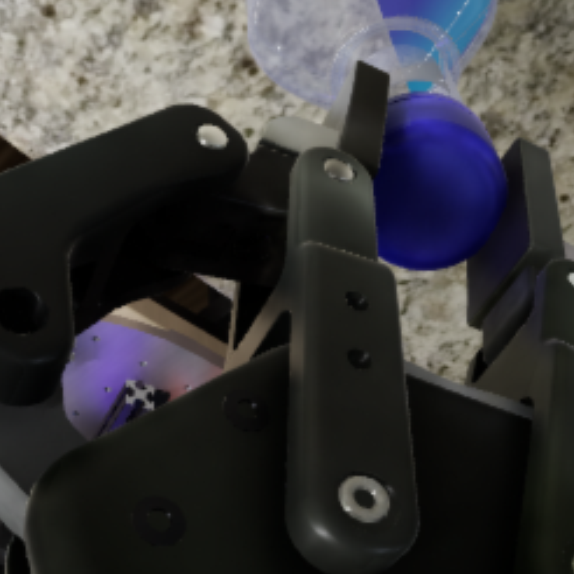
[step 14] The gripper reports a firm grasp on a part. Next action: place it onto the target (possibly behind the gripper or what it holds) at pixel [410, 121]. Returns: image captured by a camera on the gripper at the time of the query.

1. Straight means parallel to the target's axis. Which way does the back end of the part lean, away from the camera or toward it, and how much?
Toward the camera, 19 degrees.

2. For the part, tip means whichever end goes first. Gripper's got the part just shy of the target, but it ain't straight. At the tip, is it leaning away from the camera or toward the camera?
Away

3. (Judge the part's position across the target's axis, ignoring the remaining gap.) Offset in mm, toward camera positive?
4 mm

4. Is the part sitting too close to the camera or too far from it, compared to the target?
Too close

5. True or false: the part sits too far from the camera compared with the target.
False

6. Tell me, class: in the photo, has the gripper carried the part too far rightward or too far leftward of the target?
It has carried it too far leftward.

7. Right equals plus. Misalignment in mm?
-1 mm

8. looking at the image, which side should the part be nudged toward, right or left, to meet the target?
right
